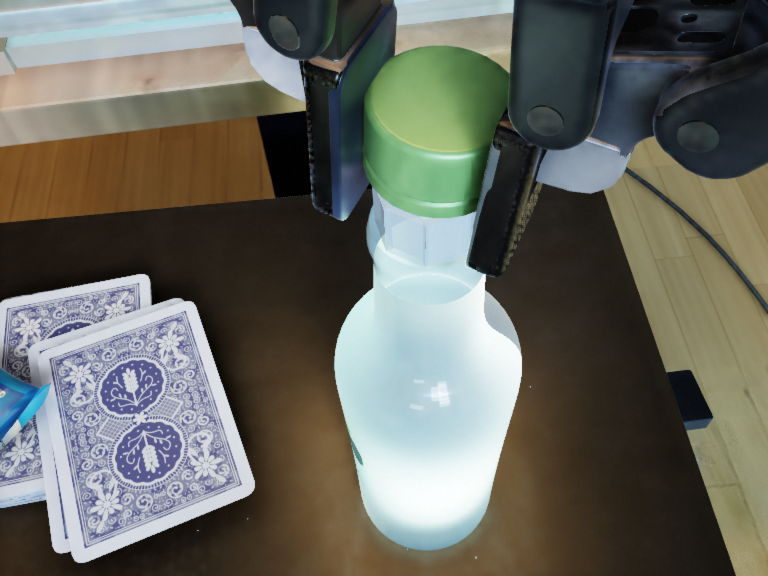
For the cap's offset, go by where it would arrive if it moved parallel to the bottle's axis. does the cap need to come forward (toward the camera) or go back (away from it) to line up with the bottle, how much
forward, 3 mm
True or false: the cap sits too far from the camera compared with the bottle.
True
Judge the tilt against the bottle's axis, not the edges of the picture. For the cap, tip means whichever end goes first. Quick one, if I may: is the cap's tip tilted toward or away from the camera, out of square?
Away
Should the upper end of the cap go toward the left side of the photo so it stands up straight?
Yes
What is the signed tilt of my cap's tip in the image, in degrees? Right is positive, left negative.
-4°
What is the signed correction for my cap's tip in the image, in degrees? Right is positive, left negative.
4°
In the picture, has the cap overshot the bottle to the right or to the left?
It has overshot to the right.
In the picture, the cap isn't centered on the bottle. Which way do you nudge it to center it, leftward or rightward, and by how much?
Leftward, 1 mm
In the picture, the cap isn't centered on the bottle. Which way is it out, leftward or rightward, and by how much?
Rightward, 1 mm
